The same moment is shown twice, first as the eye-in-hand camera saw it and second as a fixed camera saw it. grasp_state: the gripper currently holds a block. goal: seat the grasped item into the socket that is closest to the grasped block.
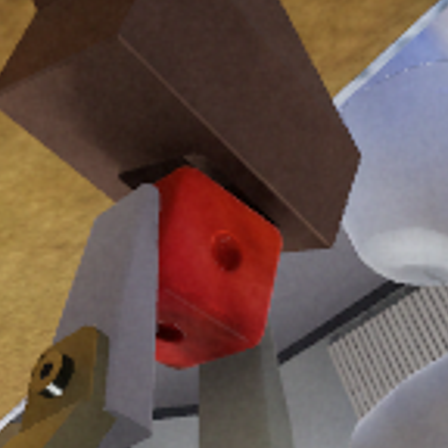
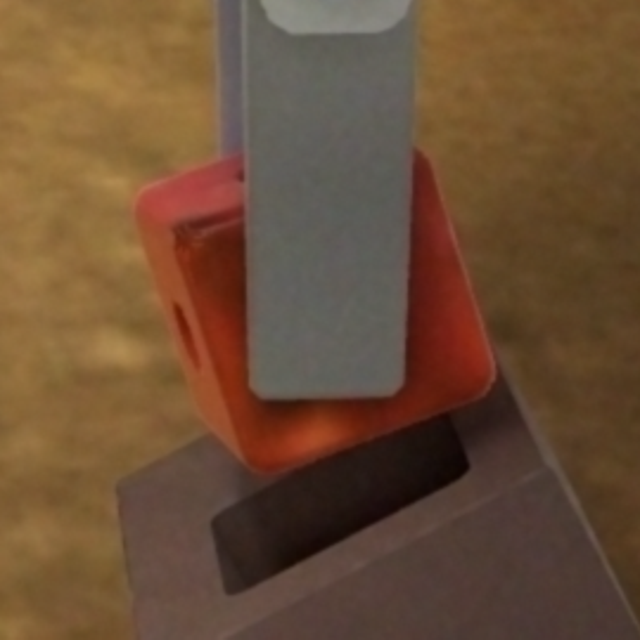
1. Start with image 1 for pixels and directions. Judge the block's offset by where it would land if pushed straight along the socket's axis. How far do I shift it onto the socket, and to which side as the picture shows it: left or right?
1.8 mm to the left
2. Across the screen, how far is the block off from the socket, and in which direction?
1.8 mm to the right
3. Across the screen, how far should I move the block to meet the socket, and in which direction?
1.8 mm to the left
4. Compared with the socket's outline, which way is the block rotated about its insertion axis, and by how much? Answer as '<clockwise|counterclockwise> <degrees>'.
counterclockwise 9
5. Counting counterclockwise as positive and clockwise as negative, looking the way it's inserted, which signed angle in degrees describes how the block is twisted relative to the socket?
9°
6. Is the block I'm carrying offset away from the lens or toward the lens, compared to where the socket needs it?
It's offset toward the lens.
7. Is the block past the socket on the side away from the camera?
No
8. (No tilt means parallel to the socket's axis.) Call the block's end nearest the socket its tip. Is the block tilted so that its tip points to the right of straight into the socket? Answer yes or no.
no
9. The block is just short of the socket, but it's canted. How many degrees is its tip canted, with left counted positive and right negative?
+5°
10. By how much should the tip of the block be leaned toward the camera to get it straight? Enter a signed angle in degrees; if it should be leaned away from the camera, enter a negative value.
9°
